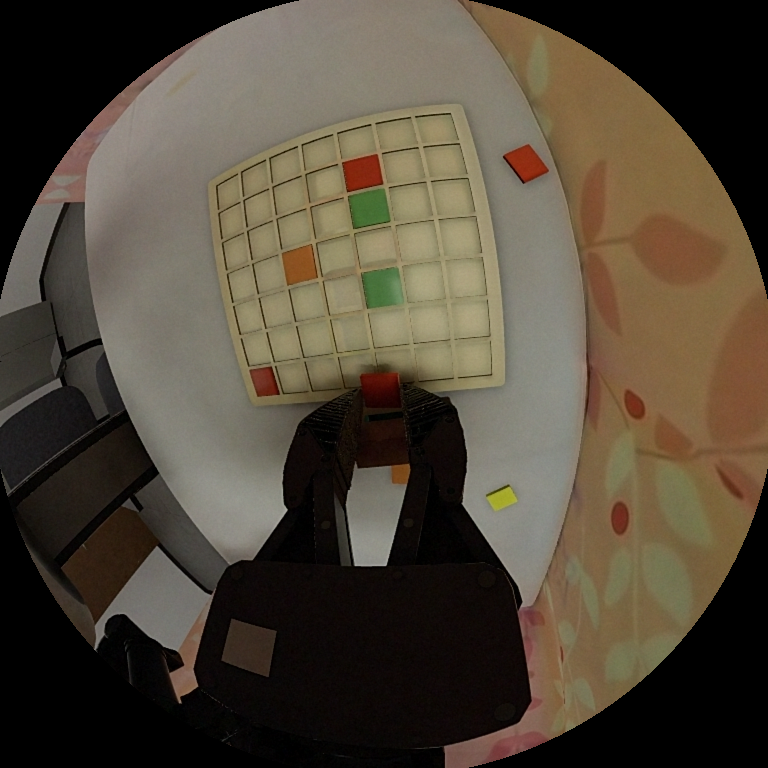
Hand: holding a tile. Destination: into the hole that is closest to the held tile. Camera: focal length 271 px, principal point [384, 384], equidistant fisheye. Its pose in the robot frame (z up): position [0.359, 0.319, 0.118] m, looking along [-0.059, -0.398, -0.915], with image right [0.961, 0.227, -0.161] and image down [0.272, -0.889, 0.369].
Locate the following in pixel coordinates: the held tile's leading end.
[384, 406]
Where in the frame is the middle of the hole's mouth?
[389, 415]
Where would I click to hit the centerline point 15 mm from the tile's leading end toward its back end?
[381, 387]
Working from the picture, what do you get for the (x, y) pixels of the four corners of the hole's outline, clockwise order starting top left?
[368, 415], [410, 410], [411, 416], [367, 421]
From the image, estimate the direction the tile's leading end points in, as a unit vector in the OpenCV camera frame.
[0.14, 0.85, 0.51]
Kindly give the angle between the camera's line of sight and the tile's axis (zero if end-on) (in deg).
55.0
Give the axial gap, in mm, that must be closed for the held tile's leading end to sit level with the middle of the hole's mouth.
8 mm
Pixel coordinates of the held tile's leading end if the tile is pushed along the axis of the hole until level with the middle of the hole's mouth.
[385, 416]
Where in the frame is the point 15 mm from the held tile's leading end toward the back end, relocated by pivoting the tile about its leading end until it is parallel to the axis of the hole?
[380, 386]
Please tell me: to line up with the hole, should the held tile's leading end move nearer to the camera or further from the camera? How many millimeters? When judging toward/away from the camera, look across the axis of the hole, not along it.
1 mm nearer
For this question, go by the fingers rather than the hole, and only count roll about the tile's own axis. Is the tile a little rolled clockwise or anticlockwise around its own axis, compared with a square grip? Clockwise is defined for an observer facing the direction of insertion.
clockwise
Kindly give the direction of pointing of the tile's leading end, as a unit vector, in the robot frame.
[0.33, -0.93, -0.17]
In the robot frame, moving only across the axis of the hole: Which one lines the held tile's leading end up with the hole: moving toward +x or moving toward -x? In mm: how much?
2 mm +x
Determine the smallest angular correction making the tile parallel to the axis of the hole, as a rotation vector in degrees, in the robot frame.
[-9, -4, 2]
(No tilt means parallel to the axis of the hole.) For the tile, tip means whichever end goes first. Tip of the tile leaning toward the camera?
No
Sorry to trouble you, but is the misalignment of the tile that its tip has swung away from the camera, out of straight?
Yes
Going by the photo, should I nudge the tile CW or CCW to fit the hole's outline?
Nudge it 10.4° CCW.
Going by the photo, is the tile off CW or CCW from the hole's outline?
It's off 10.4° CW.
